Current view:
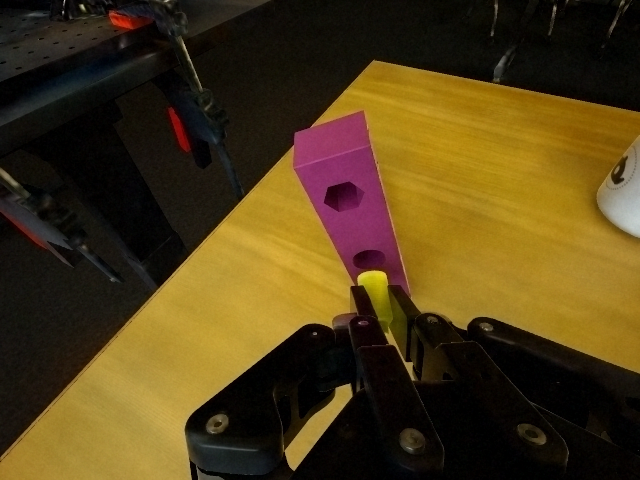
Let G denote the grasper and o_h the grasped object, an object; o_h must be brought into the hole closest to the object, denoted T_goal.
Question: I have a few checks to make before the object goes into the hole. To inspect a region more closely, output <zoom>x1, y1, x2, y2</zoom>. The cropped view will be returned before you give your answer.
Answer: <zoom>300, 250, 410, 360</zoom>
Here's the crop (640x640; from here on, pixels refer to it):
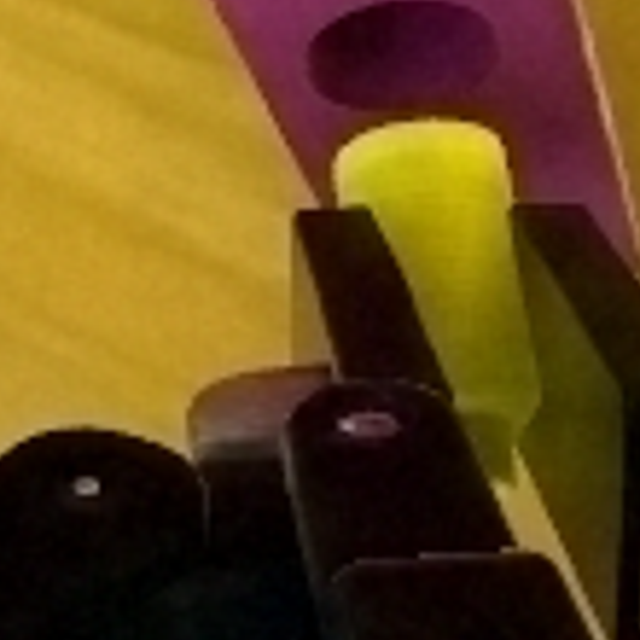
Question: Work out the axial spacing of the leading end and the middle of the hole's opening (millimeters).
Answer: 10
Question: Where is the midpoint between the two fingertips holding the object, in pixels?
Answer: (431, 308)
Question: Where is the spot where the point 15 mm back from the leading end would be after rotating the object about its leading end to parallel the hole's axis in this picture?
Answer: (438, 299)
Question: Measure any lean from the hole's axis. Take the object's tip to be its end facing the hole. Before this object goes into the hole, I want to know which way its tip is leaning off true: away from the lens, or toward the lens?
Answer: Toward the lens
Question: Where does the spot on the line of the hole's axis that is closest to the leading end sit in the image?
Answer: (414, 148)
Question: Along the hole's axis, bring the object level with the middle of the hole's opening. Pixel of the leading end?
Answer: (405, 66)
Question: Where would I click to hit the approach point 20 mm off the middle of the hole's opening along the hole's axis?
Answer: (427, 238)
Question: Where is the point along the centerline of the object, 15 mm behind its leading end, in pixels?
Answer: (438, 307)
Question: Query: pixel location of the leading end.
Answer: (418, 157)
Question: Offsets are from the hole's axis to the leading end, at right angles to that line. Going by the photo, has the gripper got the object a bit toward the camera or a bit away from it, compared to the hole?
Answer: A bit away from the camera, 2 mm.
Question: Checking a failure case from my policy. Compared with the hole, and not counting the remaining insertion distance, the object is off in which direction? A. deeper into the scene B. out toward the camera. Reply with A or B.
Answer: A
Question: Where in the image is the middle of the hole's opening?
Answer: (401, 58)
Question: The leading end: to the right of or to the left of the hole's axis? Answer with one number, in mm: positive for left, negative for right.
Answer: 0
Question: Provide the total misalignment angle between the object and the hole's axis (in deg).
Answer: 6
